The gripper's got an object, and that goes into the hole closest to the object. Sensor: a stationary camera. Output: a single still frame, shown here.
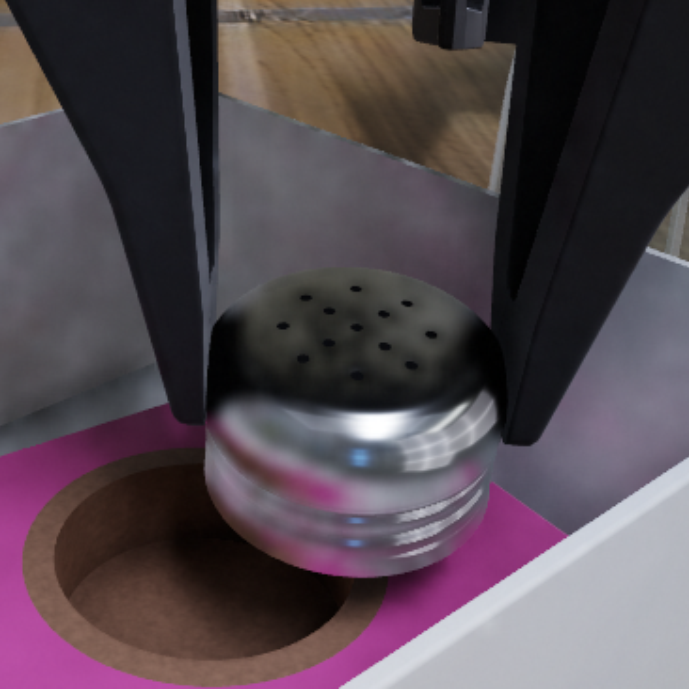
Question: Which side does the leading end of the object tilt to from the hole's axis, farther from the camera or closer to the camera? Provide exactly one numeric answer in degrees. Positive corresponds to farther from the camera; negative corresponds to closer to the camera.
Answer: 8
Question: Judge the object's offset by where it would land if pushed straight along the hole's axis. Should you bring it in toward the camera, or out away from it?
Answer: In toward the camera
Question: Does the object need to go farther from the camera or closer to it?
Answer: Closer to the camera, by 2.5 mm.
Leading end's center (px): (344, 471)
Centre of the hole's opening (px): (203, 551)
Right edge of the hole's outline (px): (355, 562)
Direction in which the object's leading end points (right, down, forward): [0.04, 0.82, 0.56]
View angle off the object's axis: 47 deg
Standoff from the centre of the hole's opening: 11.5 mm
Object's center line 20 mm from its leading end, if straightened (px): (355, 324)
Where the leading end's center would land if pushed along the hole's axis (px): (338, 547)
